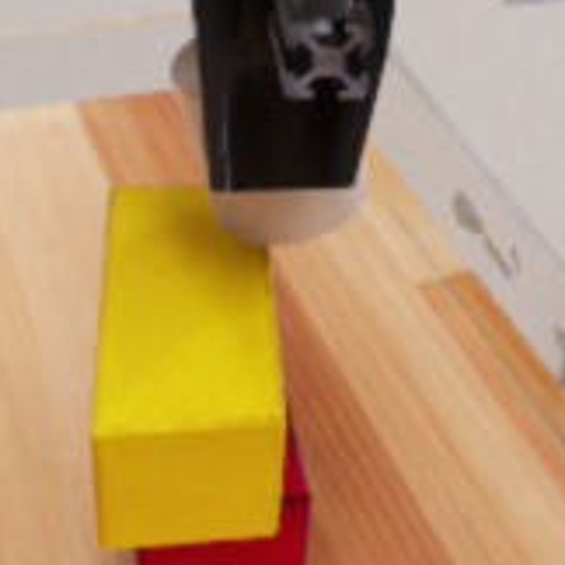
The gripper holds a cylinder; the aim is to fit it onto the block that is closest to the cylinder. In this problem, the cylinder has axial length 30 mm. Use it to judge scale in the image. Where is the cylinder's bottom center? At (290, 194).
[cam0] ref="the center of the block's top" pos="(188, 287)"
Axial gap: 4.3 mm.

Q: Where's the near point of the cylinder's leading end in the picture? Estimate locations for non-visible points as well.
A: (292, 244)
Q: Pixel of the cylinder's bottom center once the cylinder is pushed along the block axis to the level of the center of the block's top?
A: (289, 212)
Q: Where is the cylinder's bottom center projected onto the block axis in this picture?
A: (188, 268)
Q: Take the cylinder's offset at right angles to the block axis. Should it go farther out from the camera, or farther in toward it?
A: Farther in toward the camera, 21 mm.
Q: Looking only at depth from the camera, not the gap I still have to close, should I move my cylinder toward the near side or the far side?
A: Toward the near side.
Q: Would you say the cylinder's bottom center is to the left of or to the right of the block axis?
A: Right
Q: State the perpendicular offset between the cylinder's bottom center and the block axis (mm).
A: 27 mm
